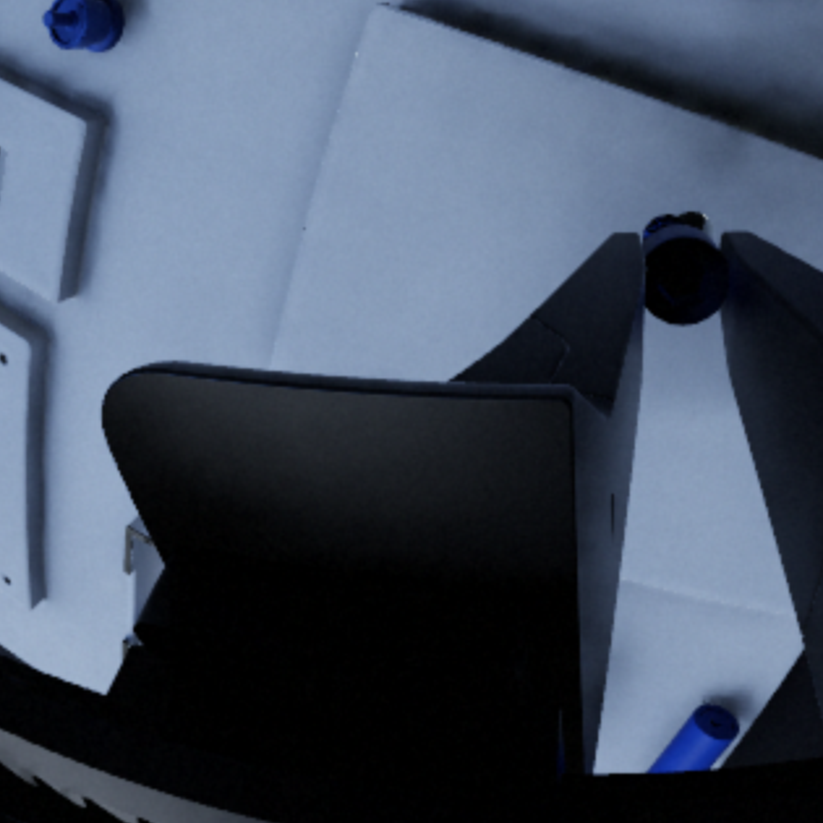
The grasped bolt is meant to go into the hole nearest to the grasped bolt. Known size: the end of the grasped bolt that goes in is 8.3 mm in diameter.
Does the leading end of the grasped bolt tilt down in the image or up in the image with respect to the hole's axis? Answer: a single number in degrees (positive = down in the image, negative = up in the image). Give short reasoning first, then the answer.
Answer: Leading end at (666, 237)
20 mm back along its center line: (678, 266)
If it were straight, that would be at (676, 266)
The difference has a component of 0.3 px down in the image
At about 6.57 px/mm, that's 0.3 / 6.57 = 0.0 mm
Its tail end leans asin(0.0 / 20) = 0° that way
=> 0
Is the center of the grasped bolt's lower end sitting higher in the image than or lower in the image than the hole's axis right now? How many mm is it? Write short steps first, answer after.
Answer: Leading end at (666, 237), hole at (691, 234)
Gap along the axis ≈ 17.7 mm
Pushed straight in, it lands at (659, 217)
Its miss has a component of 17.1 px up in the image
Scale that way ≈ 4.99 px/mm
Offset = 17.1 / 4.99 = 3.4 mm
=> Higher, 3.4 mm
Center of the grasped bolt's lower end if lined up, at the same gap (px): (702, 256)
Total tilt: 1°
